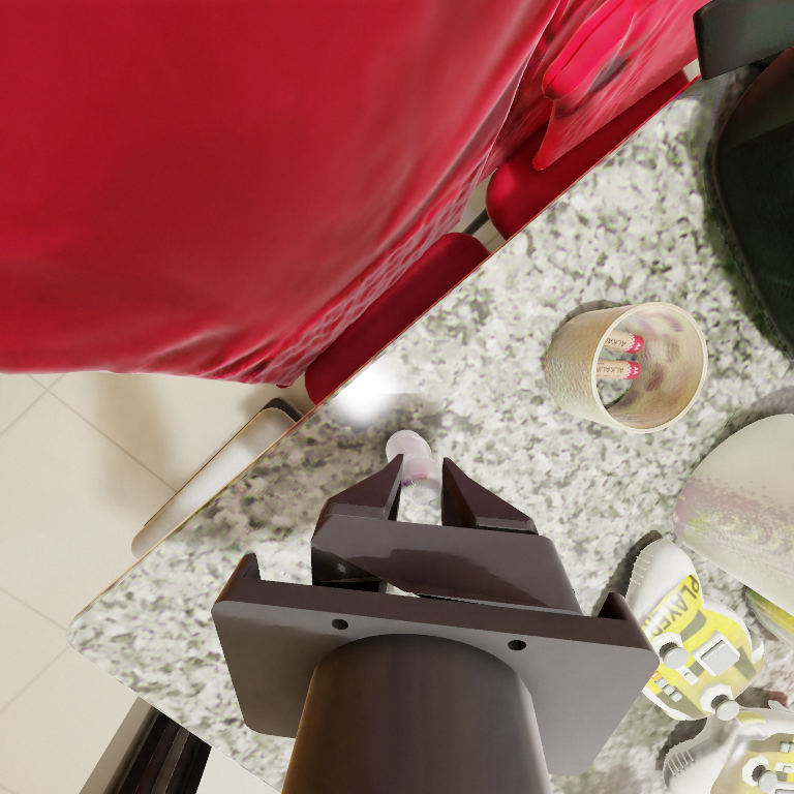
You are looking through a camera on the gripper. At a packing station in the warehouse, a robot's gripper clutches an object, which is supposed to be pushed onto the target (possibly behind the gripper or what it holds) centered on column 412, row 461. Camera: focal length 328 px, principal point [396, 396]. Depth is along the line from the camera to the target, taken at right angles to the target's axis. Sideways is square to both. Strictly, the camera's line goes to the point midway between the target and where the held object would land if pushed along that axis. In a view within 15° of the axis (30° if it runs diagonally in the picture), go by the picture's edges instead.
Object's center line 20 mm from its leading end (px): [421, 500]
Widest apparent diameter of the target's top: 27 px
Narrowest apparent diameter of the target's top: 25 px
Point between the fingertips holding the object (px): [422, 465]
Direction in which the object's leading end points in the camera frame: [0.08, -0.60, 0.80]

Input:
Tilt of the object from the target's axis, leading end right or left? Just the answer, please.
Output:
Right

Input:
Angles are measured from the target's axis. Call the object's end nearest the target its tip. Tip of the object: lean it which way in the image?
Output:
Left
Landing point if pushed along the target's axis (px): [412, 454]
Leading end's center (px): [421, 470]
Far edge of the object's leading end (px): [432, 482]

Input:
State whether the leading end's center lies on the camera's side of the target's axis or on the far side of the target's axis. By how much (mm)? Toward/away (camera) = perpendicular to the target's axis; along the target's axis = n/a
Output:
Camera's side, 4.6 mm

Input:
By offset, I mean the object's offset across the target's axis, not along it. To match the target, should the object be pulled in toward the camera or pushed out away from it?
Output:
Pushed out

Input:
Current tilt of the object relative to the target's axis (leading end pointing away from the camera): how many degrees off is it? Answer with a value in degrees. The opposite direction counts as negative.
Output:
-20
